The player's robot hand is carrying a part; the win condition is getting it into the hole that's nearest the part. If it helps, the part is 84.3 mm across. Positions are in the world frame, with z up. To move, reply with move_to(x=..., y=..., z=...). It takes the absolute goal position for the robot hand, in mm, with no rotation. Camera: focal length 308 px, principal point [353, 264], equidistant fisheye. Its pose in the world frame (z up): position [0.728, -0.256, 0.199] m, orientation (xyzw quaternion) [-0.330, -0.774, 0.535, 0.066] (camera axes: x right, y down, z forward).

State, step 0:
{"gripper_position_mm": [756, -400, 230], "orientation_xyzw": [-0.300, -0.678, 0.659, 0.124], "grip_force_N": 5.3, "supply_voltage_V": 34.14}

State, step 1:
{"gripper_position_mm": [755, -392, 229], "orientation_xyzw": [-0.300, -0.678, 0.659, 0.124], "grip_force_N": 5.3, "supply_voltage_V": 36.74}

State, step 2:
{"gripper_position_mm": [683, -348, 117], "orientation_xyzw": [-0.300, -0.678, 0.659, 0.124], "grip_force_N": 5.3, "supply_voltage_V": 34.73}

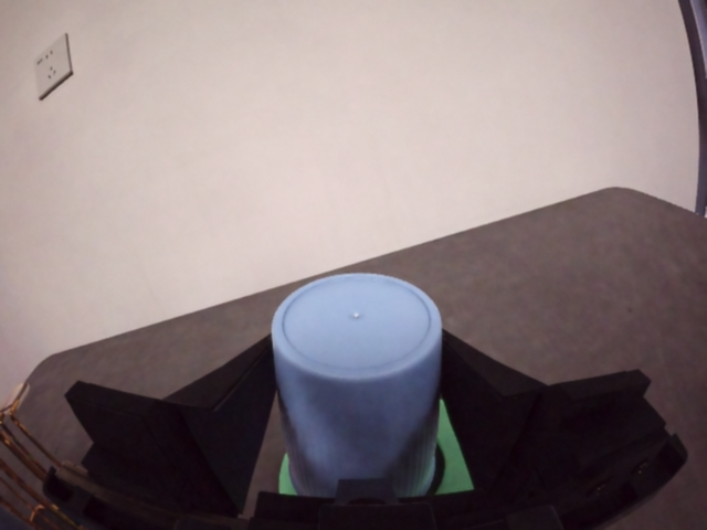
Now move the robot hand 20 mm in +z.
move_to(x=683, y=-348, z=137)
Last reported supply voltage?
34.73 V
